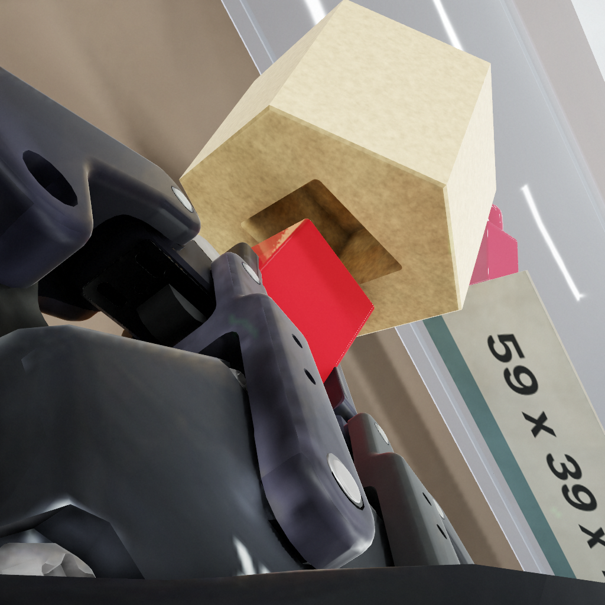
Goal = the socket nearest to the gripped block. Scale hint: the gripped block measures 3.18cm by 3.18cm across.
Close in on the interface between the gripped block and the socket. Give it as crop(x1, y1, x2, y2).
crop(170, 60, 500, 390)
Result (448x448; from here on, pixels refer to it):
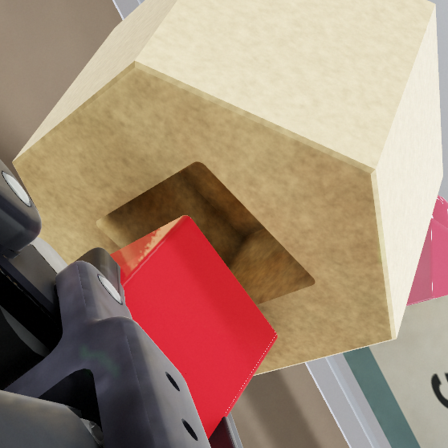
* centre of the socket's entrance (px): [201, 251]
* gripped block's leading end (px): [183, 298]
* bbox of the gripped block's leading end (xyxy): [93, 212, 281, 369]
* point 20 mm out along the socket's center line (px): [165, 323]
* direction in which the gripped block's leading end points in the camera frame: [0.48, -0.61, 0.63]
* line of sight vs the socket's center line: 51°
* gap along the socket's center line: 8 mm
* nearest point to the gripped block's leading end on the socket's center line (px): [187, 278]
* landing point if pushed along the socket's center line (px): [196, 272]
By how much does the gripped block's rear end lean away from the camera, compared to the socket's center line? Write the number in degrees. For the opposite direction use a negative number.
-7
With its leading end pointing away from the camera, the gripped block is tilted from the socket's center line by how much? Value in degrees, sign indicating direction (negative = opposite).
7
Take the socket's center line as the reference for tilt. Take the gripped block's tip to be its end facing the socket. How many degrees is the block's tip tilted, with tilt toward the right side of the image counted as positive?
9°
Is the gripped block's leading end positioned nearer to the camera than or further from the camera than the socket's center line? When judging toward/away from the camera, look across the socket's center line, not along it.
further
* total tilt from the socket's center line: 12°
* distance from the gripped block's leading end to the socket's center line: 7 mm
